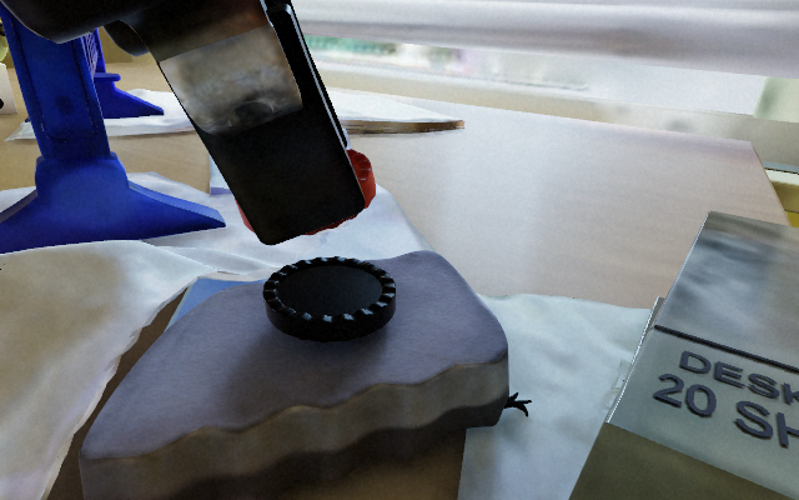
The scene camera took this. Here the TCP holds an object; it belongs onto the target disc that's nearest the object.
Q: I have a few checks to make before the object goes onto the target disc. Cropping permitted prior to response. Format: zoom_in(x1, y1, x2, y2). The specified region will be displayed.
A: zoom_in(130, 110, 440, 420)
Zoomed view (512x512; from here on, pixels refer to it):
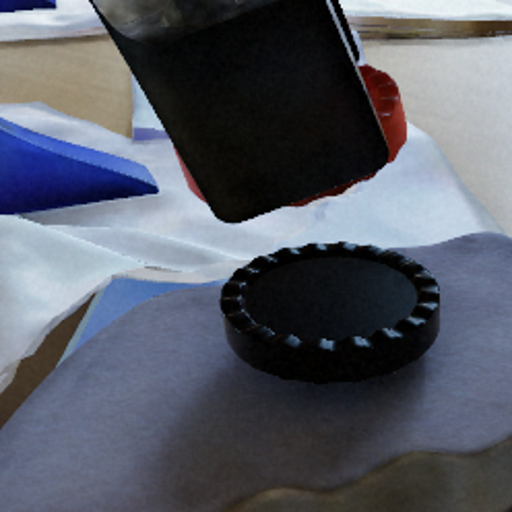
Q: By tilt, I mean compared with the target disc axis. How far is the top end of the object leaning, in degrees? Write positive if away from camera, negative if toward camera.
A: -7°
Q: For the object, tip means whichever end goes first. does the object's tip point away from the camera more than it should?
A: yes
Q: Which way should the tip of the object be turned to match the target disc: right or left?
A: Left
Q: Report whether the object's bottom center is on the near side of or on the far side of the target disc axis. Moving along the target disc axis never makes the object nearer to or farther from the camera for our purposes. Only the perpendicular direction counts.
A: Far side
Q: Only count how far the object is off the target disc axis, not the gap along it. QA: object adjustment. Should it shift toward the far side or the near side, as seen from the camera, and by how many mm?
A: Near side, 5.5 mm
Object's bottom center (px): (298, 150)
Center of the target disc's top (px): (331, 287)
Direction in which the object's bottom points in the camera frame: [0.14, 0.82, 0.56]
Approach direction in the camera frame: [-0.05, 0.90, 0.43]
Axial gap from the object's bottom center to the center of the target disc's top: 19.0 mm
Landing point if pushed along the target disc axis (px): (302, 270)
